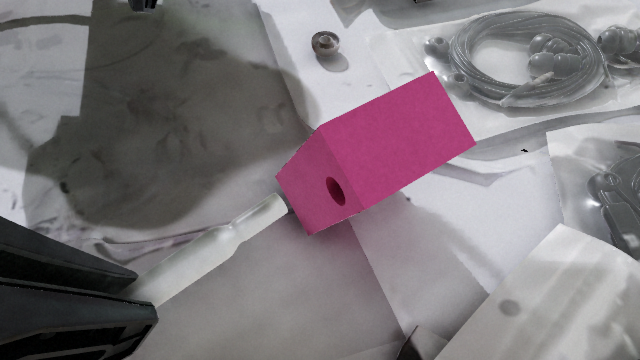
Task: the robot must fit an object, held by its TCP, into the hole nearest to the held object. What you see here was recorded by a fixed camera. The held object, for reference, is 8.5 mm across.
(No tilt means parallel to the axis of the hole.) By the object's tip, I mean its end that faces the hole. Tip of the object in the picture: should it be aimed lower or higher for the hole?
lower
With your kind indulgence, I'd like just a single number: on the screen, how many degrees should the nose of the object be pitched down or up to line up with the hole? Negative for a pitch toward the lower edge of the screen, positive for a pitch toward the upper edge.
-5°
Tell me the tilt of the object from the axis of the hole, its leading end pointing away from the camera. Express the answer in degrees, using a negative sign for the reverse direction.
-9
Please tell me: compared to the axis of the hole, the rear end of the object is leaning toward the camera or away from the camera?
away
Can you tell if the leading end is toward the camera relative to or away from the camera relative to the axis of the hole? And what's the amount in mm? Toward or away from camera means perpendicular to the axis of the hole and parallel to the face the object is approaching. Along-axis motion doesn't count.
toward, 8 mm
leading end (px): [282, 201]
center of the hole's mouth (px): [335, 191]
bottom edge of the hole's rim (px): [343, 205]
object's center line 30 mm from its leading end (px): [180, 270]
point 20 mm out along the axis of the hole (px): [275, 224]
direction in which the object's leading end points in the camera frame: [0.81, -0.55, 0.23]
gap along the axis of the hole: 18 mm
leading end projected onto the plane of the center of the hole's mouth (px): [338, 171]
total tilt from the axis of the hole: 10°
